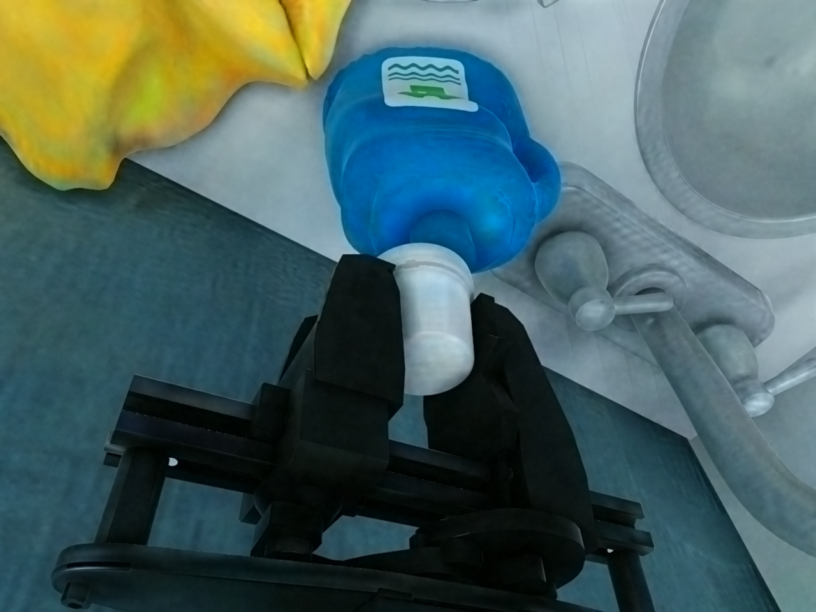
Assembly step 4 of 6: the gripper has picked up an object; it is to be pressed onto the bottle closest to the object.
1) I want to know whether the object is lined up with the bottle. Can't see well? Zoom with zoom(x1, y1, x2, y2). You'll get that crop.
zoom(310, 150, 580, 420)
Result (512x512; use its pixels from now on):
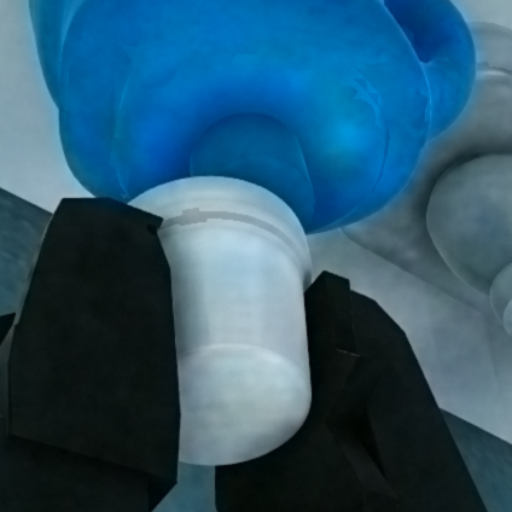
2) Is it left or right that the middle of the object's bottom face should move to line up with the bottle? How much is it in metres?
0.0075 m right
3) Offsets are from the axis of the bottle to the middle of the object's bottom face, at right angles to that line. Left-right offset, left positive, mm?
7.5 mm
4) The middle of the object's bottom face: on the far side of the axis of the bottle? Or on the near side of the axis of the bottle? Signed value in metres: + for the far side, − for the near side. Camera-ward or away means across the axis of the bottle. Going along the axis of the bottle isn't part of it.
-0.0027
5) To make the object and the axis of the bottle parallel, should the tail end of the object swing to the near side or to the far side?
Near side
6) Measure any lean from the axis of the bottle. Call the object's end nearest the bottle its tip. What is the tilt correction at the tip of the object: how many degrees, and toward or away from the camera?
7.1° away from the camera
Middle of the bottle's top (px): (255, 210)
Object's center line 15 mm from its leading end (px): (213, 348)
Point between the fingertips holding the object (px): (192, 298)
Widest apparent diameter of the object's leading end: 211 px
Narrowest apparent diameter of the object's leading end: 156 px
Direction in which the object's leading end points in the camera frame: [-0.08, -0.69, 0.72]
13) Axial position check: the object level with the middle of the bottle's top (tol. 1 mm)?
No
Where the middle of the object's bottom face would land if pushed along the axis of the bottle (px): (195, 201)
